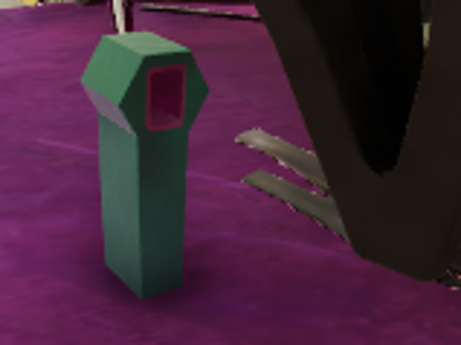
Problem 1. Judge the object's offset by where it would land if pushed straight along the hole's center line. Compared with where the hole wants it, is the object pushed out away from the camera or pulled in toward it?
Pushed out
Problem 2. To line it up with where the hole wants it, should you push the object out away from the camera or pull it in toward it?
Pull in
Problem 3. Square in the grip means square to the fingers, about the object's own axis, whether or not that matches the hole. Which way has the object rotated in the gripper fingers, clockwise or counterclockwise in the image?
Counterclockwise
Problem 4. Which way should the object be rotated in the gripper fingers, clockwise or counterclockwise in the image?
Clockwise
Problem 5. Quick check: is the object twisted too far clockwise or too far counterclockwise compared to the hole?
counterclockwise
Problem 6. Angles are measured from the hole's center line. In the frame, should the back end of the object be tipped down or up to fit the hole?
down
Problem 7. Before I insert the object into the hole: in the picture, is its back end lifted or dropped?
Lifted
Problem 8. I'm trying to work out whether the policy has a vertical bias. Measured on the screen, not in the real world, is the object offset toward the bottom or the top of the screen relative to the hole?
Bottom
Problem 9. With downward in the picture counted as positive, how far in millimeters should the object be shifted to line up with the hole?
-1.8 mm
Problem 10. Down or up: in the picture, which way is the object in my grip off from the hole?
down
